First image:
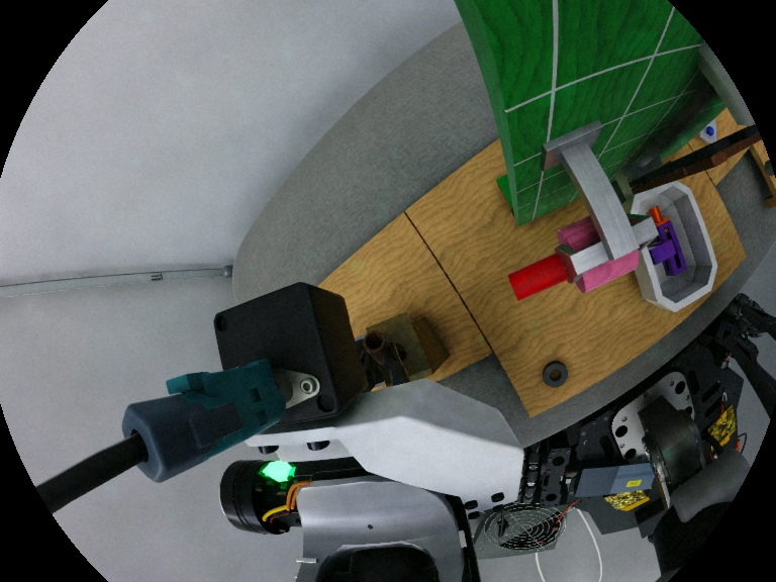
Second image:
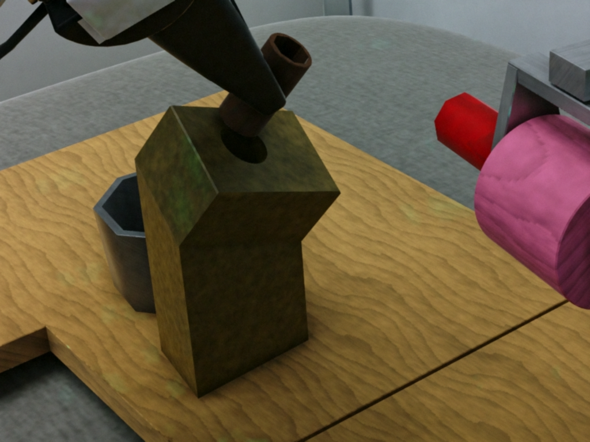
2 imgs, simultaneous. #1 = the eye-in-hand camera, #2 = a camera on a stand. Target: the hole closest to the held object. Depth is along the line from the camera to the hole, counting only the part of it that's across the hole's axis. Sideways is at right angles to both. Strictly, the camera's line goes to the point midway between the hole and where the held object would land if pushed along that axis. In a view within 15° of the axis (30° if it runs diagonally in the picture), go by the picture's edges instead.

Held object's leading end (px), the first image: [385, 355]
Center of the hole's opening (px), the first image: [395, 353]
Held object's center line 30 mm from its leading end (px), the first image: [373, 340]
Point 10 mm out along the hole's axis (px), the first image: [393, 349]
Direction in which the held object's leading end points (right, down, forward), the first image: [0.24, 0.52, 0.82]
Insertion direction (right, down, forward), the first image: [0.19, 0.49, 0.85]
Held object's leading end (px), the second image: [239, 120]
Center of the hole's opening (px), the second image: [244, 143]
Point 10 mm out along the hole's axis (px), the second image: [260, 121]
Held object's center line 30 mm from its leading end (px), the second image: [291, 49]
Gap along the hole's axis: 2.3 mm
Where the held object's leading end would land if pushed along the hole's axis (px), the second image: [235, 124]
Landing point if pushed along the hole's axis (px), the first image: [385, 356]
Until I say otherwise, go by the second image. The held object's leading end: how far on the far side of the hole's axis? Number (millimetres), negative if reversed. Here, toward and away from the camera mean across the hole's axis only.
5.5
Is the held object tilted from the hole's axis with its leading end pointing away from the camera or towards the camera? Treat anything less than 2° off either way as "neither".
Towards
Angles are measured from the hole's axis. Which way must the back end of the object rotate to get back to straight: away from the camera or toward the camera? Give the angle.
Toward the camera, 4°
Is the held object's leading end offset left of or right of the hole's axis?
Left
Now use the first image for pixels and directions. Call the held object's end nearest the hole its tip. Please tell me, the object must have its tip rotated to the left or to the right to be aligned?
To the left.
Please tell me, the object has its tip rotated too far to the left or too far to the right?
Too far to the right.
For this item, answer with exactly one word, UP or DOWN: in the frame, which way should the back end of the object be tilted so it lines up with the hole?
DOWN
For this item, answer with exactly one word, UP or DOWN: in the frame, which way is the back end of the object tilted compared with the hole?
UP
